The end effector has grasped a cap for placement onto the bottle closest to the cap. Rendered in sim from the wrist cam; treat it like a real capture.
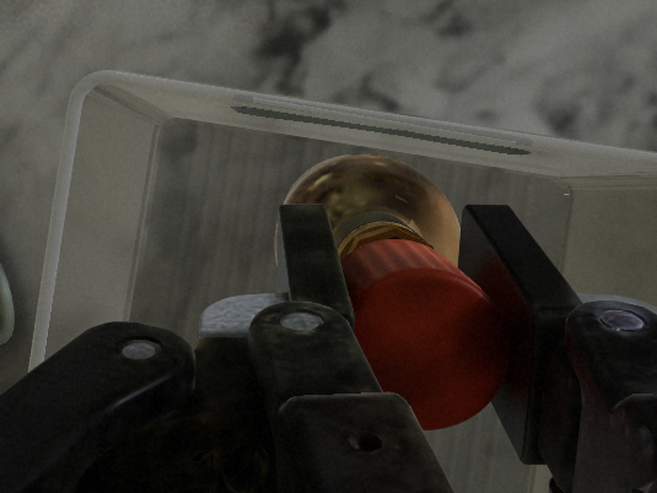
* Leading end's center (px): (394, 311)
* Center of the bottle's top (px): (392, 280)
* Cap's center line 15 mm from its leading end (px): (416, 347)
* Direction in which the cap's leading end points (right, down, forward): [-0.01, -0.13, 0.99]
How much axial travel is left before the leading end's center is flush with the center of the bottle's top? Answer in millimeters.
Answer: Can't tell exactly from nearly end-on: roughly 24 to 45 mm. A side view would settle it.
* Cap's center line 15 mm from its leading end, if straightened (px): (403, 325)
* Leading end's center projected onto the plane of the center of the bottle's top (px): (379, 285)
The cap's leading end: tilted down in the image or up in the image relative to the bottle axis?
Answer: Up
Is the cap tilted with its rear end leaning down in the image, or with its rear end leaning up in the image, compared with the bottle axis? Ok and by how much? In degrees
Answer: 12° down
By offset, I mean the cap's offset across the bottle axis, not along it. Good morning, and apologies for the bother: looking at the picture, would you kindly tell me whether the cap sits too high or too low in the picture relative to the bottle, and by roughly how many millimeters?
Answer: Too low, by 1.0 mm
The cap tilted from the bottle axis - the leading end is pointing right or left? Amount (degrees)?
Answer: 7° left
